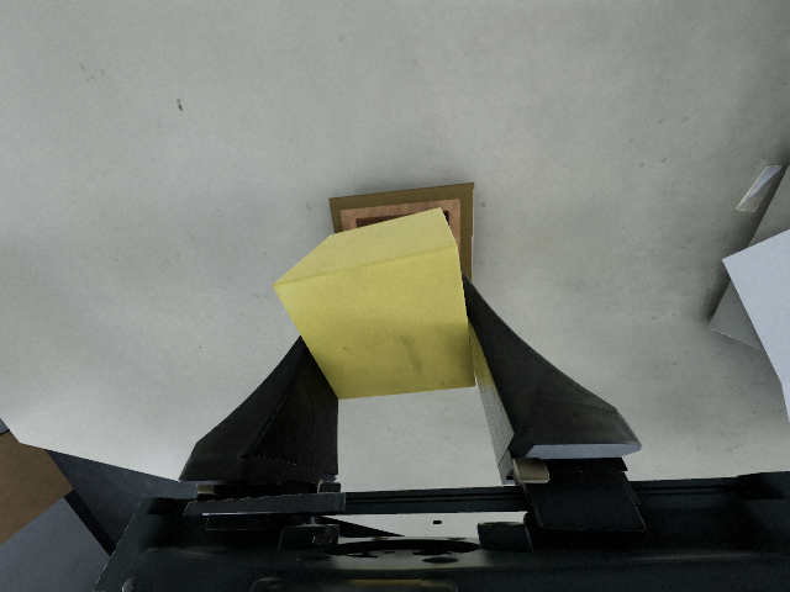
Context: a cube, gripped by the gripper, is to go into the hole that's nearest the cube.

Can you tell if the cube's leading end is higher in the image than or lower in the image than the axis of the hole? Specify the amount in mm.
Lower, 1.1 mm

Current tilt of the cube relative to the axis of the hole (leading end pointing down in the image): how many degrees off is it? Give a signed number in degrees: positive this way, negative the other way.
-10

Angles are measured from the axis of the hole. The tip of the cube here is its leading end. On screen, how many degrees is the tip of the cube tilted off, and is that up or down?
10°, up

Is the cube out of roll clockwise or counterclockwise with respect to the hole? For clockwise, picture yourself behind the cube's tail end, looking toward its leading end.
Counterclockwise

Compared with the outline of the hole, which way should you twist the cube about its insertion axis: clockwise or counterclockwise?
Twist it clockwise.

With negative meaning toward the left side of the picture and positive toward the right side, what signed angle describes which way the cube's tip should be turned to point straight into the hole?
+5°

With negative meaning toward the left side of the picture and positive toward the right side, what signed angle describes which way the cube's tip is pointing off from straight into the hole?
-5°

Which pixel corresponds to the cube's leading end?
(396, 272)

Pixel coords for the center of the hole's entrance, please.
(401, 264)

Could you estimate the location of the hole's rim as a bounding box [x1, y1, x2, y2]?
[350, 210, 450, 307]

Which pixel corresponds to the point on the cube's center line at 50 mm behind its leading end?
(386, 327)

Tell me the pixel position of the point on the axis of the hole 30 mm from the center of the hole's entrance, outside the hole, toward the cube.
(393, 276)

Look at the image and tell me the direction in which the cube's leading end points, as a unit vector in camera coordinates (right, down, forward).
[0.09, -0.51, 0.86]

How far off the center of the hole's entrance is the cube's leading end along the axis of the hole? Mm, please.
Hard to tell at this size: probably 15 to 32 mm. A closer look would help.

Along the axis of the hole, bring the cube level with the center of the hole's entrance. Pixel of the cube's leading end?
(401, 266)

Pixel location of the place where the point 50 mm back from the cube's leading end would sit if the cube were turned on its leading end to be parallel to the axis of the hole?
(374, 306)
